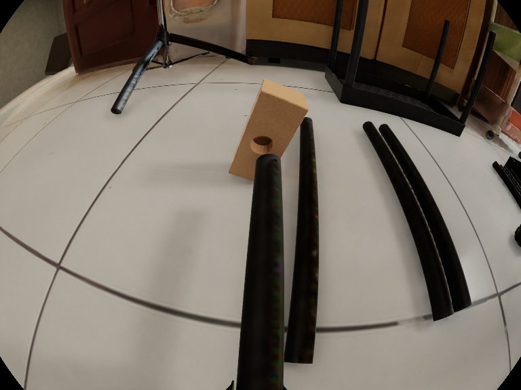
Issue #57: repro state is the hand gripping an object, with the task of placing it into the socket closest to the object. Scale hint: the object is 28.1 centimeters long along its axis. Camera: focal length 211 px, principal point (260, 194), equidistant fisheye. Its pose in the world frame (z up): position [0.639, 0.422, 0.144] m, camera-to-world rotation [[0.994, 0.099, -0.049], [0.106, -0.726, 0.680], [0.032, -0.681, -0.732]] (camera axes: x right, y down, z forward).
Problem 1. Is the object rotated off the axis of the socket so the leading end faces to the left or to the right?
left

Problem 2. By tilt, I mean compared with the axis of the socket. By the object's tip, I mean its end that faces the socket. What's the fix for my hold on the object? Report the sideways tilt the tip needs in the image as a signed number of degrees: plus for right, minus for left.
2°

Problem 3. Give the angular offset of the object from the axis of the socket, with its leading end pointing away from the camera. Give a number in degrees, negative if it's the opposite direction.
1

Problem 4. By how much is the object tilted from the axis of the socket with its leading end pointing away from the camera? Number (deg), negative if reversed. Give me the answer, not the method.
1

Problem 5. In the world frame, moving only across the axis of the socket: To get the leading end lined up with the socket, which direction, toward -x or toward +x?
-x

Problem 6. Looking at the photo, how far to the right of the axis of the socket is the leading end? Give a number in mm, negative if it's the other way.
6.7

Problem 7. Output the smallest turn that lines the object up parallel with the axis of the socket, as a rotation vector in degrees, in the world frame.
[1, 0, -2]

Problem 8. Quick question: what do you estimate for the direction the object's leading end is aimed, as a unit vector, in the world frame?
[-0.06, 1.00, -0.02]

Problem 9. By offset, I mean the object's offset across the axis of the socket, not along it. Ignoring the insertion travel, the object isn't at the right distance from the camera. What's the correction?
Move it farther from the camera.

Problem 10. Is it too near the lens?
Yes
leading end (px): (268, 163)
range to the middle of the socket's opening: 17.6 cm
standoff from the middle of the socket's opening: 27.8 mm
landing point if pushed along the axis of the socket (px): (270, 142)
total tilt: 2°
